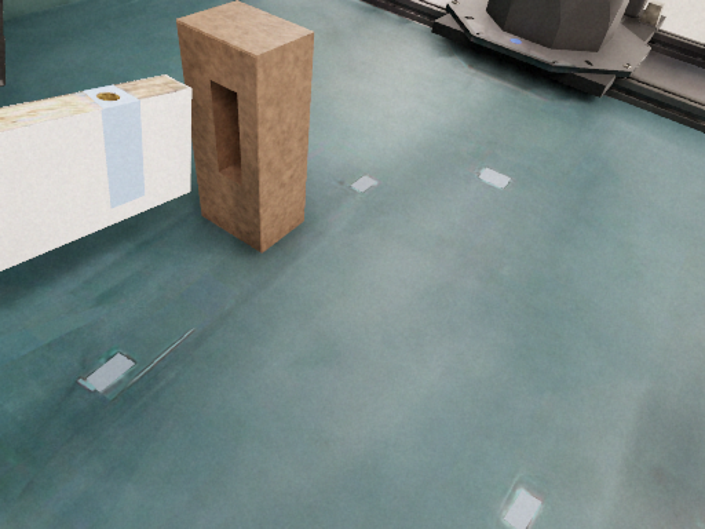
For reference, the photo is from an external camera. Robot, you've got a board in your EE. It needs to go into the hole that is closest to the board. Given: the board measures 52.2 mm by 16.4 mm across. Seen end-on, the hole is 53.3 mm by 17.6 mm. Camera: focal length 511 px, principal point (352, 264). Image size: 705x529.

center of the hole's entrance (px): (227, 136)
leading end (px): (178, 136)
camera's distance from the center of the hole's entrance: 27.3 cm
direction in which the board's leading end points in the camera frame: [0.55, -0.43, 0.72]
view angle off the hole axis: 55°
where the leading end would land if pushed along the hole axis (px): (218, 117)
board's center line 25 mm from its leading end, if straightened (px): (133, 158)

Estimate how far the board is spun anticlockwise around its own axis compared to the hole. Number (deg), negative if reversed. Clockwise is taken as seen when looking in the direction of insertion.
-1

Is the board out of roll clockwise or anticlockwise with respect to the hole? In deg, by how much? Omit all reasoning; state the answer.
1° clockwise

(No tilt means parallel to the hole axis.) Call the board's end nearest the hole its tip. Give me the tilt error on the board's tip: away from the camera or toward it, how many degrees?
Away from the camera, 6°

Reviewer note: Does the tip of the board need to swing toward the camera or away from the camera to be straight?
The tip needs to swing 6° toward the camera.

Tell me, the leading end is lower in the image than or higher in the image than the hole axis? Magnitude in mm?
10 mm higher

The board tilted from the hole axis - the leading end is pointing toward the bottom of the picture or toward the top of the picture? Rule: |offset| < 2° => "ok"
down
